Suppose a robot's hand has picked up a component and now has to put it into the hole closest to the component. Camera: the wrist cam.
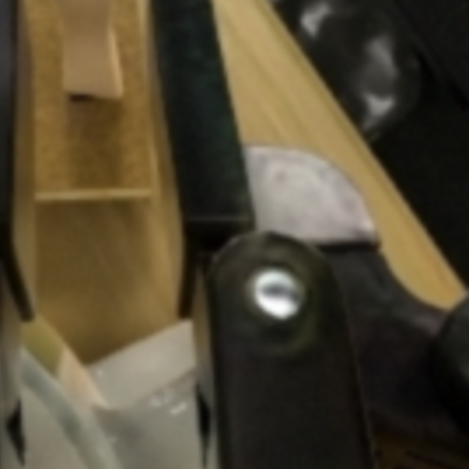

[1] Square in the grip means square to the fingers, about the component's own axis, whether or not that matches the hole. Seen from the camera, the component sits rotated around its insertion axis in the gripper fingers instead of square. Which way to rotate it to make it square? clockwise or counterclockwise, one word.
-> counterclockwise
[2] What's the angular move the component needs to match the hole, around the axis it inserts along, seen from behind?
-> 12 degrees counterclockwise
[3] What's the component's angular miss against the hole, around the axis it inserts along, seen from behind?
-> 12 degrees clockwise
